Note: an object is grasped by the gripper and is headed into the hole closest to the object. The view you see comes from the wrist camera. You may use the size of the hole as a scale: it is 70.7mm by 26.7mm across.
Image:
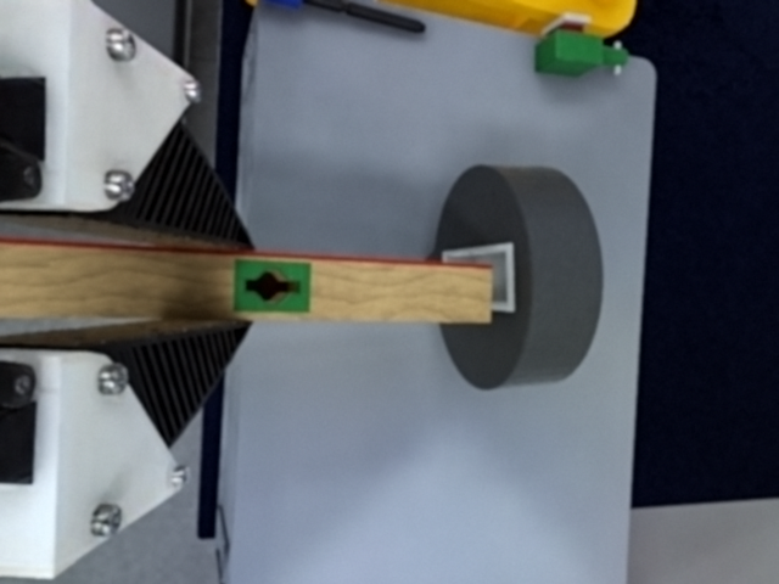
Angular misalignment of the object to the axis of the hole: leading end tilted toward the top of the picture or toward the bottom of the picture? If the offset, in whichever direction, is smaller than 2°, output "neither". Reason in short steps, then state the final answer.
Leading end at (452, 292)
50 mm back along its center line: (360, 288)
If it were straight, that would be at (356, 295)
The difference has a component of 6.8 px toward the top of the picture
At about 2.11 px/mm, that's 6.8 / 2.11 = 3.2 mm
Its back end leans asin(3.2 / 50) = 4° that way, so its leading end points toward the bottom of the picture
=> down
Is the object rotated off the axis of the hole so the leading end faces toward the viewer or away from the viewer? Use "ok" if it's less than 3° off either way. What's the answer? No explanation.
away
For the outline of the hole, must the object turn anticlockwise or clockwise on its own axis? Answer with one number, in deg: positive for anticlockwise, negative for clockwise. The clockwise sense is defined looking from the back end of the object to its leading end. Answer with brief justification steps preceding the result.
Across its leading end, its midline runs from (451, 317) to (453, 266)
Matched to the hole, that would run from (451, 317) to (453, 266)
So it's rolled about 0°
=> 0
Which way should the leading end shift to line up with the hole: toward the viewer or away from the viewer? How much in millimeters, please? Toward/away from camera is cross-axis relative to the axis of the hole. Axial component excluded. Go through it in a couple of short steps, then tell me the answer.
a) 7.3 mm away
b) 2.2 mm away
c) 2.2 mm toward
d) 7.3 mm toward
Leading end at (452, 292), hole at (474, 278)
Gap along the axis ≈ 15.6 mm
Pushed straight in, it lands at (480, 290)
Its miss has a component of 6.2 px toward the viewer
Scale that way ≈ 0.85 px/mm
Offset = 6.2 / 0.85 = 7.3 mm
=> a
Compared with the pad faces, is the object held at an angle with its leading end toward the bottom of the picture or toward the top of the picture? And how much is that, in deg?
0°
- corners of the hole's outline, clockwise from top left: (446, 255), (506, 248), (507, 306), (448, 301)
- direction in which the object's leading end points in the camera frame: [0.91, 0.03, 0.42]
